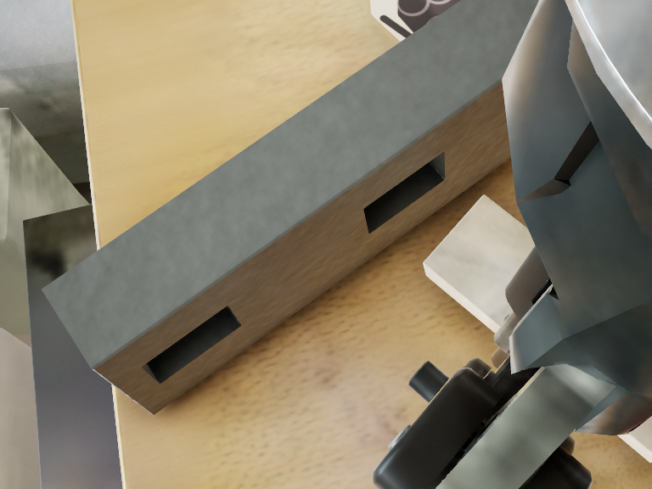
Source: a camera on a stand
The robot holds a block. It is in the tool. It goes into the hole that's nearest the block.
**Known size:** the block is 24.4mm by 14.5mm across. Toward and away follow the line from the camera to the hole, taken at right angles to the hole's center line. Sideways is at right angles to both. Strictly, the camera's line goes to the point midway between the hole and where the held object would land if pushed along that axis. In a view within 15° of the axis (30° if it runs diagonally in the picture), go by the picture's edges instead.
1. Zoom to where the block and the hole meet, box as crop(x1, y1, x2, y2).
crop(300, 60, 560, 320)
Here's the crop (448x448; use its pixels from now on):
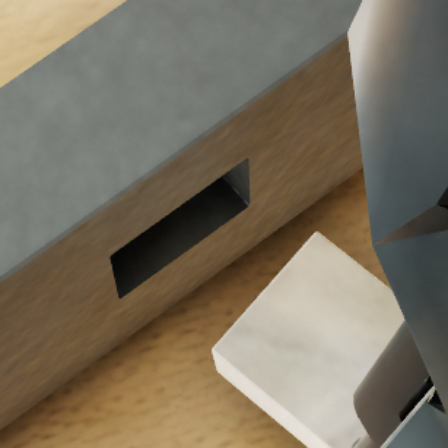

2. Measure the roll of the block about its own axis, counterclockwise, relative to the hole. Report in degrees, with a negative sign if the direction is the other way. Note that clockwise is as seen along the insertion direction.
7
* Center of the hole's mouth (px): [182, 230]

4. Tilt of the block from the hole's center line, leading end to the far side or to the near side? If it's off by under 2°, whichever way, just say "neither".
Near side
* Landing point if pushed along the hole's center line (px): [194, 221]
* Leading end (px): [264, 301]
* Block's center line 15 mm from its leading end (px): [340, 363]
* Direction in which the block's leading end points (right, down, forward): [-0.73, -0.62, 0.28]
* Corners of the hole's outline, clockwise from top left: [109, 256], [248, 156], [250, 205], [119, 299]

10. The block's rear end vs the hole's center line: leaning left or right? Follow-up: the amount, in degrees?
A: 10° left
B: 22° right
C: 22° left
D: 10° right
D

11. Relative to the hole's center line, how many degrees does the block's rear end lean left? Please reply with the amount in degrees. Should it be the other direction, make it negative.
-10
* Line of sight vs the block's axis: 79°
